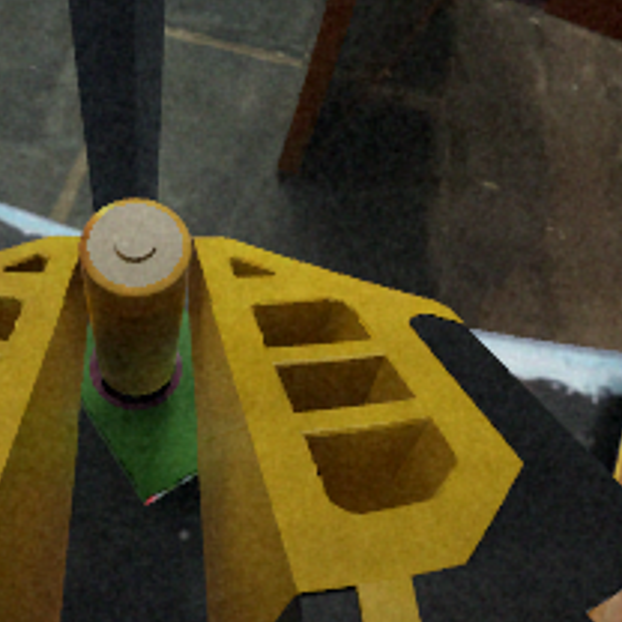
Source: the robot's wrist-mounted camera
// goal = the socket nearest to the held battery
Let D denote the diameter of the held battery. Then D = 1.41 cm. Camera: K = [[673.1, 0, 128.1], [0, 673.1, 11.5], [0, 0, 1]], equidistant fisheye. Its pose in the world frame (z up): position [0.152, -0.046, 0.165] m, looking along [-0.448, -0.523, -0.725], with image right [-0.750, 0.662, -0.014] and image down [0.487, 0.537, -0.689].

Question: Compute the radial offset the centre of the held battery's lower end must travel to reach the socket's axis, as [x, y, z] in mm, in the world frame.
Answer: [0.2, -0.1, 0.0]
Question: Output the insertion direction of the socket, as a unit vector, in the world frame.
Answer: [0.00, 0.00, -1.00]
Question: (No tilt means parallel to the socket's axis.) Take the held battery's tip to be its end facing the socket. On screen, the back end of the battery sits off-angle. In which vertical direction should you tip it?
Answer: Down
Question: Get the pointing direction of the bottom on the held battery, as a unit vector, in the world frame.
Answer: [0.04, 0.05, -1.00]
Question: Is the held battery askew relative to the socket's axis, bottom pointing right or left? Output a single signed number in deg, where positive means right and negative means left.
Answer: 0
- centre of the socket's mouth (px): (135, 366)
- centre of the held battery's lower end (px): (136, 361)
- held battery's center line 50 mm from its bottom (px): (135, 240)
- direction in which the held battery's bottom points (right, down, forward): [0.01, 0.73, 0.68]
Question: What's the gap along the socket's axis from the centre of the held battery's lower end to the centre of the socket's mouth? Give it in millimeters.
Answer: Hard to tell when looking along the axis: roughly 0 to 9 mm. A look from the side would help.
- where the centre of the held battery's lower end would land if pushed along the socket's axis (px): (136, 366)
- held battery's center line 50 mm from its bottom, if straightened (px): (135, 263)
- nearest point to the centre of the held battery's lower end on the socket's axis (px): (135, 361)
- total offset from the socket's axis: 0.3 mm
